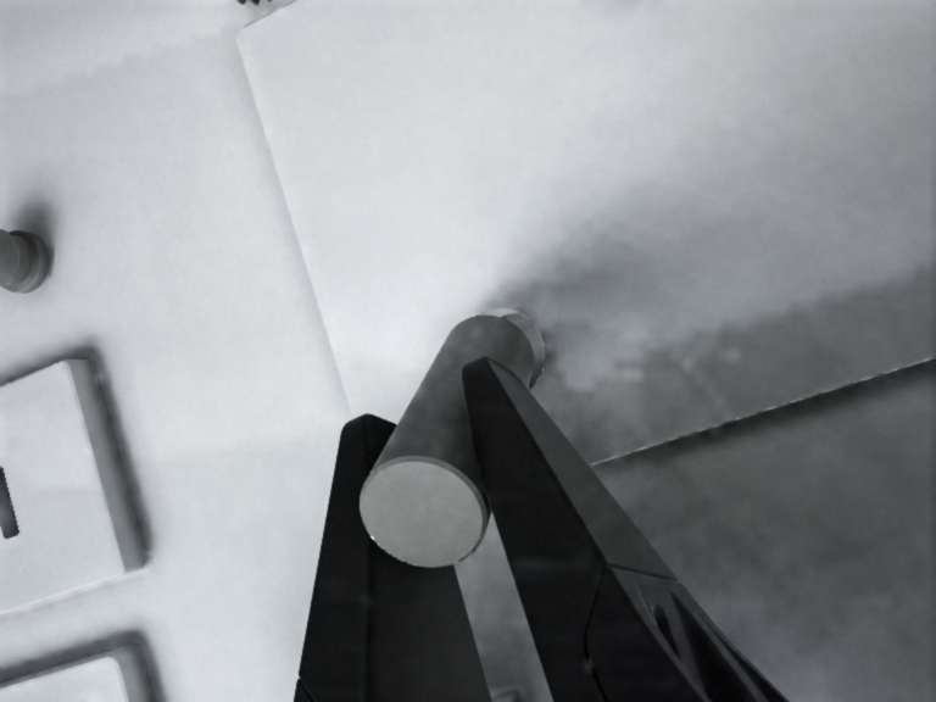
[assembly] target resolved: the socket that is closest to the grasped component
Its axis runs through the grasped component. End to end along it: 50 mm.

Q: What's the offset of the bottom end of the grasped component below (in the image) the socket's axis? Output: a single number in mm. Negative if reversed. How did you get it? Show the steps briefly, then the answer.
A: Leading end at [488, 357], socket at [499, 354]
Gap along the axis ≈ 7.2 mm
Pushed straight in, it lands at [499, 357]
Its miss has a component of 3.3 px toward the bottom of the picture
Scale that way ≈ 5.46 px/mm
Offset = 3.3 / 5.46 = 0.6 mm
Final answer: +0.6

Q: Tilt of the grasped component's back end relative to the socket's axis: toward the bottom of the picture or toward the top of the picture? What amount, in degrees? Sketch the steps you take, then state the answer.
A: Leading end at [488, 357]
30 mm back along its center line: [453, 439]
If it were straight, that would be at [432, 354]
The difference has a component of 85.2 px toward the bottom of the picture
At about 7.04 px/mm, that's 85.2 / 7.04 = 12.1 mm
Its back end leans asin(12.1 / 30) = 24° that way, so its leading end points toward the top of the picture
Final answer: 24° down

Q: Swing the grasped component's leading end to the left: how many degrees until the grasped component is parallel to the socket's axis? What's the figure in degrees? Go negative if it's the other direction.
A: -4
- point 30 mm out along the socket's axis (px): [449, 351]
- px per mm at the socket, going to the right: 5.3
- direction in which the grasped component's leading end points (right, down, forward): [0.19, -0.38, 0.90]
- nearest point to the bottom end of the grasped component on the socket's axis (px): [489, 353]
